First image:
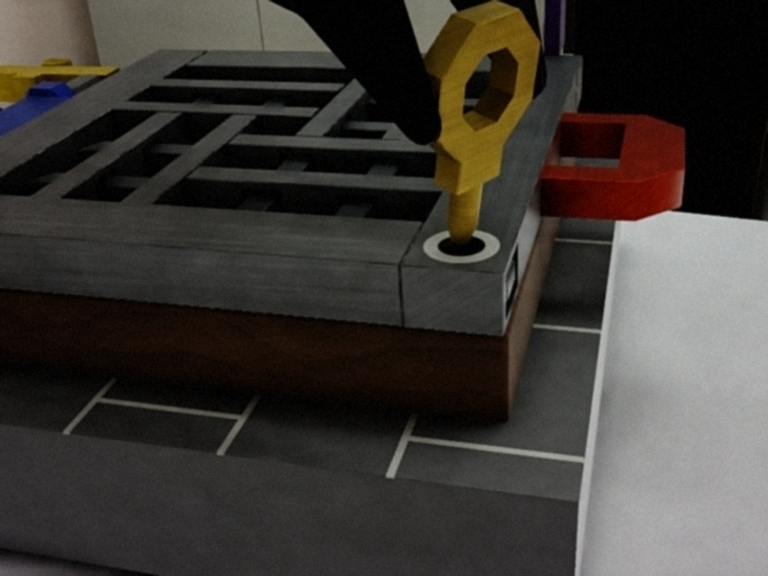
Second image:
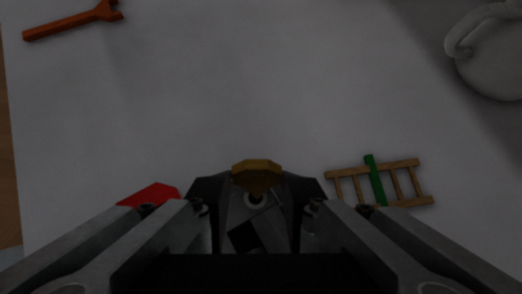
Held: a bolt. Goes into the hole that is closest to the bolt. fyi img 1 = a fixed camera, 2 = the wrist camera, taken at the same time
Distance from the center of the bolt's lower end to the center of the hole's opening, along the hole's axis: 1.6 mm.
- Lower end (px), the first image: [460, 240]
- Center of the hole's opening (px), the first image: [461, 245]
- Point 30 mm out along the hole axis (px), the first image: [458, 97]
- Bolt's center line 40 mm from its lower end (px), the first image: [482, 43]
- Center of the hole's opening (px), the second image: [255, 197]
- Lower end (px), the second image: [256, 196]
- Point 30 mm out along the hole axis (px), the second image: [254, 187]
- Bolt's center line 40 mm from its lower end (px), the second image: [256, 169]
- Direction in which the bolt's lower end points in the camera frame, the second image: [-0.01, 0.50, 0.86]
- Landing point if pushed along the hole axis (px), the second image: [256, 196]
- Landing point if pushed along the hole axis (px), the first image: [460, 247]

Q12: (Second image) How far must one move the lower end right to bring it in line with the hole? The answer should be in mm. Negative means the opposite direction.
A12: -1

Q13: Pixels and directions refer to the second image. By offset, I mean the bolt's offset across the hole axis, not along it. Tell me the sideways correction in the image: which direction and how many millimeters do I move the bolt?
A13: Left, 1 mm

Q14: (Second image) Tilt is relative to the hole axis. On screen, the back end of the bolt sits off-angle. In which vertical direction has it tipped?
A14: Up

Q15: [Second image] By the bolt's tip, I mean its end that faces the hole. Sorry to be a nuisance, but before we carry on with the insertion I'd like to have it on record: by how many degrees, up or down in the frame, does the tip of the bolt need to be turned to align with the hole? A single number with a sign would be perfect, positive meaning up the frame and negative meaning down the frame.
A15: +10°
